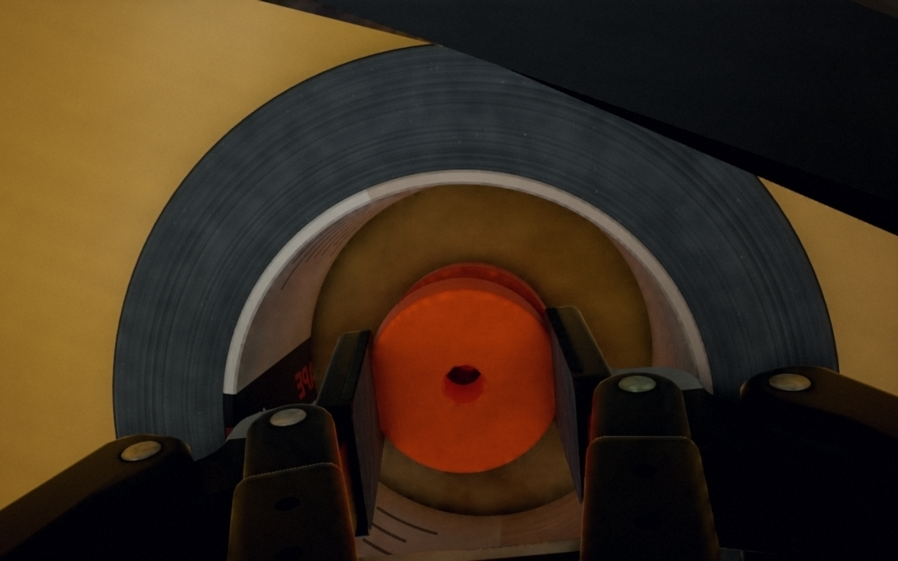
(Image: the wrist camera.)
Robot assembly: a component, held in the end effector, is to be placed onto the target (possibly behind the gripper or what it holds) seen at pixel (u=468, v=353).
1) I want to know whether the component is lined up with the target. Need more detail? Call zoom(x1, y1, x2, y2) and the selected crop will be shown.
zoom(320, 260, 610, 550)
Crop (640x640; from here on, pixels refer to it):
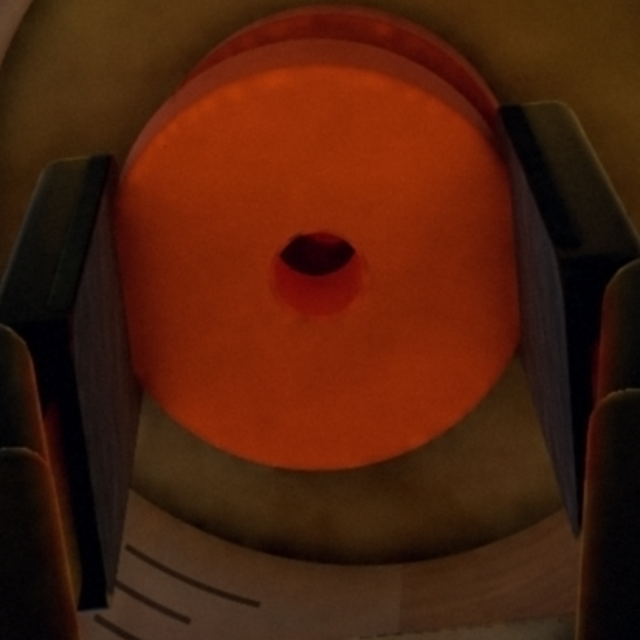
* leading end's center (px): x=316, y=234
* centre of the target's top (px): x=328, y=205
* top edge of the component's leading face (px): x=317, y=36
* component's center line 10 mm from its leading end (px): x=318, y=276
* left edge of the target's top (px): x=137, y=201
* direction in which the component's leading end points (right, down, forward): [-0.01, -0.25, 0.97]
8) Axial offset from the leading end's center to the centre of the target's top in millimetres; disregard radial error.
Can't tell exactly from nearly end-on: roughly 3 to 21 mm. A side view would help.
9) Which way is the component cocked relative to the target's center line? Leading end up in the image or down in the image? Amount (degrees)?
7° up
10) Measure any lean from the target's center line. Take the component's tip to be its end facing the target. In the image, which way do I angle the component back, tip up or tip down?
Tip down
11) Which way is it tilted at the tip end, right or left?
left
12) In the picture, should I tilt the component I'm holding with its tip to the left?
No
